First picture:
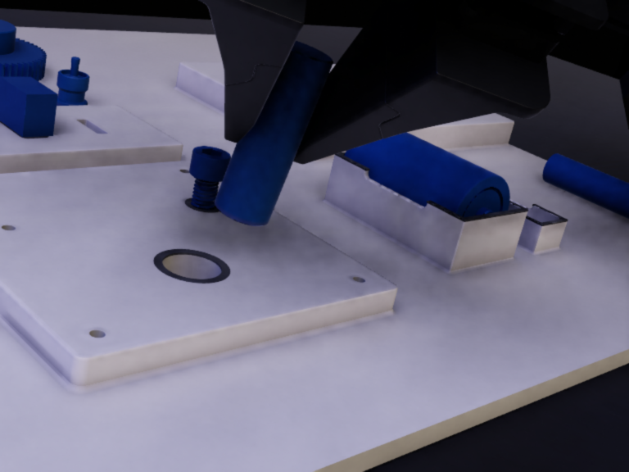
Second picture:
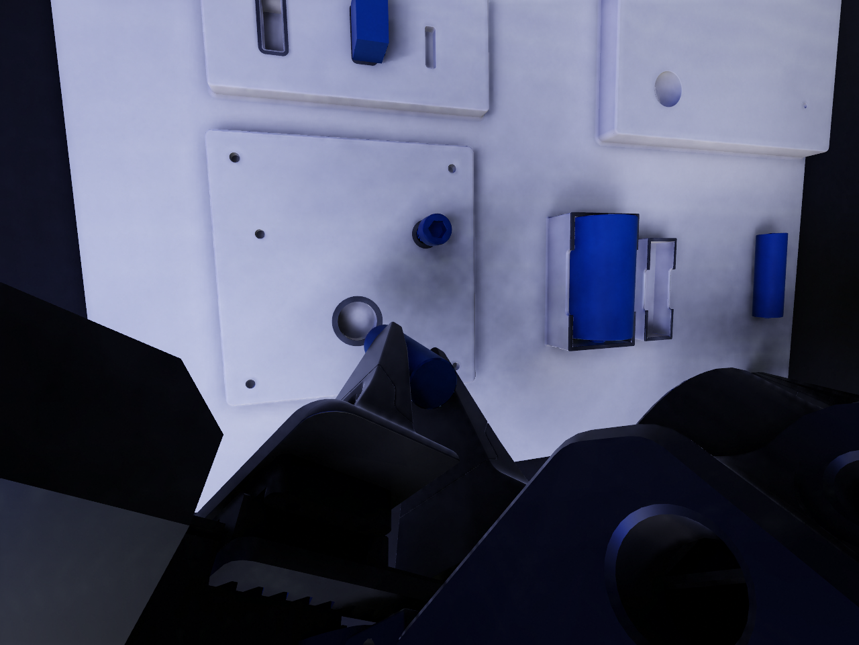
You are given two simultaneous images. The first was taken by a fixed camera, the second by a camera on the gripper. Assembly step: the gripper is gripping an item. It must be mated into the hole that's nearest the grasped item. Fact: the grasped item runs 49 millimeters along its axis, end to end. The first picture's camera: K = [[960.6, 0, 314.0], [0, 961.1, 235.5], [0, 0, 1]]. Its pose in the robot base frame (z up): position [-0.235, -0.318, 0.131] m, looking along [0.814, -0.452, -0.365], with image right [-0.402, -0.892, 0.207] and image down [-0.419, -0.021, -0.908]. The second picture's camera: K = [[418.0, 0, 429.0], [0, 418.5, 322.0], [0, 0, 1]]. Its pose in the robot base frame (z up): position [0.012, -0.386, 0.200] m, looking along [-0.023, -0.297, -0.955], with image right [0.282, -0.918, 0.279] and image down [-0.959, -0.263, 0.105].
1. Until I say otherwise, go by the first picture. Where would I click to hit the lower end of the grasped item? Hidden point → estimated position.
(241, 213)

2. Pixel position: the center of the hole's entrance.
(192, 265)

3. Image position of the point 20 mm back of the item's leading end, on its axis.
(266, 148)

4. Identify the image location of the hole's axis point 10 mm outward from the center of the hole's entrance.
(197, 233)

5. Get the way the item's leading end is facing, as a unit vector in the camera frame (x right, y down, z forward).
[-0.37, 0.87, 0.33]

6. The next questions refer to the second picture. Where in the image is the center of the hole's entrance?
(357, 321)

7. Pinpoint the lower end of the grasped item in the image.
(383, 343)

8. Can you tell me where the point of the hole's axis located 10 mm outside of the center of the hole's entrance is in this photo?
(360, 323)

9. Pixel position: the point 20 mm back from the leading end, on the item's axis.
(400, 357)

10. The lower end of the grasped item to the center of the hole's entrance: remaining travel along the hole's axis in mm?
19 mm

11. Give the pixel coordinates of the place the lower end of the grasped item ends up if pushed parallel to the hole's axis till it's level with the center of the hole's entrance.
(375, 337)

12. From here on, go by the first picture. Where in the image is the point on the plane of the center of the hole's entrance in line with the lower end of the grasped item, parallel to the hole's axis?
(229, 273)

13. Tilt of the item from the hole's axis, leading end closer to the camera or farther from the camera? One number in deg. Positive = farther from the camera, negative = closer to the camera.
-1

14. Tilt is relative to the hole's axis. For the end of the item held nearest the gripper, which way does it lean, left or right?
right
